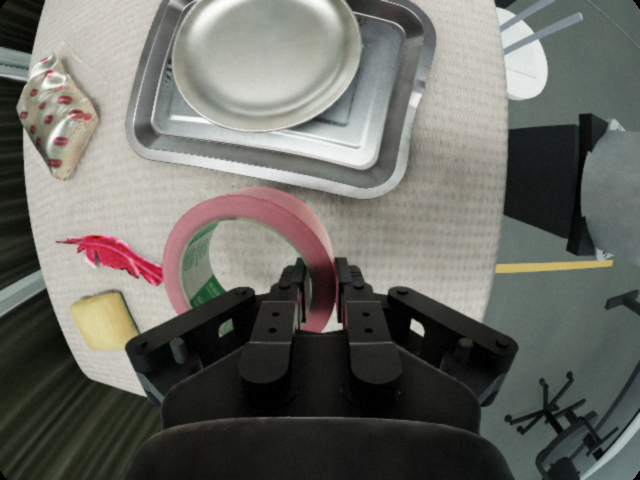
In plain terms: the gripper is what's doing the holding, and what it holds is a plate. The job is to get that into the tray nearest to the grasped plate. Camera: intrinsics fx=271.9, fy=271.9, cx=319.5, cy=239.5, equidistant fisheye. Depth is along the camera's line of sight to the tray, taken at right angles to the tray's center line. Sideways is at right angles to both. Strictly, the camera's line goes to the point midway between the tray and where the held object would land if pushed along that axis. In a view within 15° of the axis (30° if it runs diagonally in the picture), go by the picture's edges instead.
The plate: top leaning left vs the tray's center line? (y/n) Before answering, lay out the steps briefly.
Leading end at (265, 47)
10 mm back along its center line: (263, 41)
If it were straight, that would be at (262, 41)
The difference has a component of 1.2 px right
At about 1.41 px/mm, that's 1.2 / 1.41 = 0.9 mm
Its top leans asin(0.9 / 10) = 5° that way, so its leading end points left
=> No
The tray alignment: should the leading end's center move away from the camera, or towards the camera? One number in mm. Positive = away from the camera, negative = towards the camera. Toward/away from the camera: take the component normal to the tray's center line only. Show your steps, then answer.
Leading end at (265, 47), tray at (266, 62)
Gap along the axis ≈ 16.6 mm
Pushed straight in, it lands at (269, 54)
Its miss has a component of 6.1 px away from the camera
Scale that way ≈ 1.06 px/mm
Offset = 6.1 / 1.06 = 5.8 mm
=> -5.8
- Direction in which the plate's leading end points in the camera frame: [-0.08, -0.28, 0.96]
